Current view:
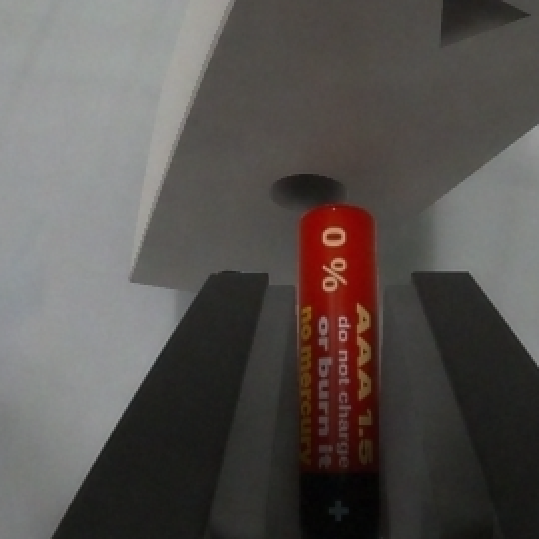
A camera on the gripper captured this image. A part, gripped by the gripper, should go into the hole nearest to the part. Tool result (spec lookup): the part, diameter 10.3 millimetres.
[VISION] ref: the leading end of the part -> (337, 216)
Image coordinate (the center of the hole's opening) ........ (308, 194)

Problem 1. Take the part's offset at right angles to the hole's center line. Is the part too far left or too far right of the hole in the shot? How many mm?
Right, 4.0 mm

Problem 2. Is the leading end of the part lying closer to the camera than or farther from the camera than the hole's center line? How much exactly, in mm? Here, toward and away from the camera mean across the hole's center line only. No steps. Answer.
0.1 mm closer

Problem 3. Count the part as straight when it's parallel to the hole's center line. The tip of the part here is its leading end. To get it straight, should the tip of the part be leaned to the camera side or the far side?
Lean it 2.1° to the far side.

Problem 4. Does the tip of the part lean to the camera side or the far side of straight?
It leans to the camera side, by 2.1°.

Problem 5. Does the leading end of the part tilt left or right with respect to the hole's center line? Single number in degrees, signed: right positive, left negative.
-1.4

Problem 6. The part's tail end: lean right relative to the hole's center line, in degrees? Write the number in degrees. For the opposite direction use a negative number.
1.4

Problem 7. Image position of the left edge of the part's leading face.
(299, 216)

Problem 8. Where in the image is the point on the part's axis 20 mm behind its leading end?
(339, 364)

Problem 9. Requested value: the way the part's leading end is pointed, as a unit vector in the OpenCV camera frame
[0.00, -0.96, 0.28]

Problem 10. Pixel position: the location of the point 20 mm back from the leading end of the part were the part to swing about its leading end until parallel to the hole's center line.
(335, 362)

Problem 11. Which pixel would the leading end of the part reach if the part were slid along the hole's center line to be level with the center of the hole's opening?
(337, 194)

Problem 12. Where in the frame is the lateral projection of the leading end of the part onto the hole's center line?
(308, 215)
